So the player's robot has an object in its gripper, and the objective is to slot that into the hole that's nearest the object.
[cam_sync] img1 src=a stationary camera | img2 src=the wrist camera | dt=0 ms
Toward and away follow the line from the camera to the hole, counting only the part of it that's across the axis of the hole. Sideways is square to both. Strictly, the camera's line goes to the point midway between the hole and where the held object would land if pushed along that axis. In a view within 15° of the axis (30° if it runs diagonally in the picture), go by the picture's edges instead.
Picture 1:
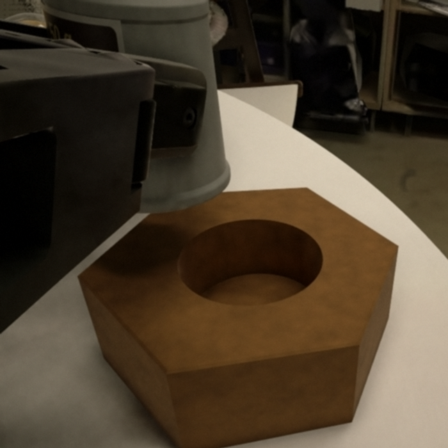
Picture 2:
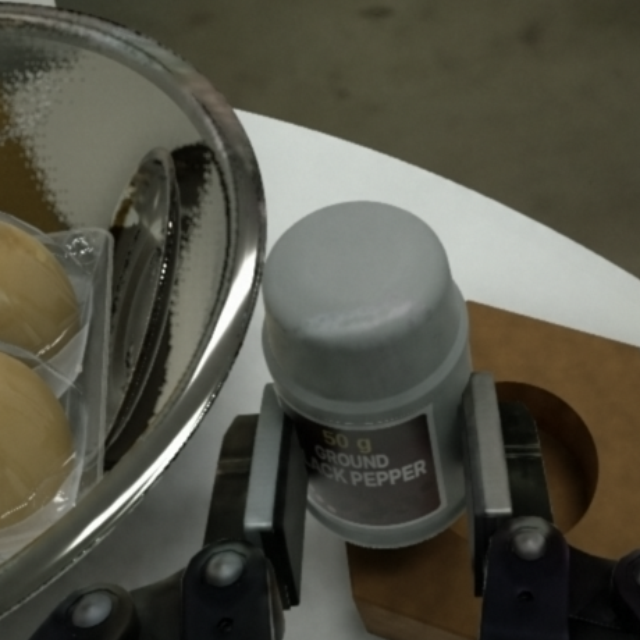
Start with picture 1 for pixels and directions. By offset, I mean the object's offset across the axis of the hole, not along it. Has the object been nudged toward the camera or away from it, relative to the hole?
Away from it
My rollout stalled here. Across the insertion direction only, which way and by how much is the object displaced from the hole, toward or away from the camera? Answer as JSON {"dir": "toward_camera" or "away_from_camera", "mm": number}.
{"dir": "away_from_camera", "mm": 13.7}
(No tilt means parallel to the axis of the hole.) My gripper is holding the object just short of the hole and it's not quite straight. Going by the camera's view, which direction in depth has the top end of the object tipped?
Away from the camera
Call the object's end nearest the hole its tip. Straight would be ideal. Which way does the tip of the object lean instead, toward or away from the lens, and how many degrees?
Toward the lens, 4°
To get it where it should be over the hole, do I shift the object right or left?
right
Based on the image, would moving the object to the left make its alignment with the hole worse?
Yes
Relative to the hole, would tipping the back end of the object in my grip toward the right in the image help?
No
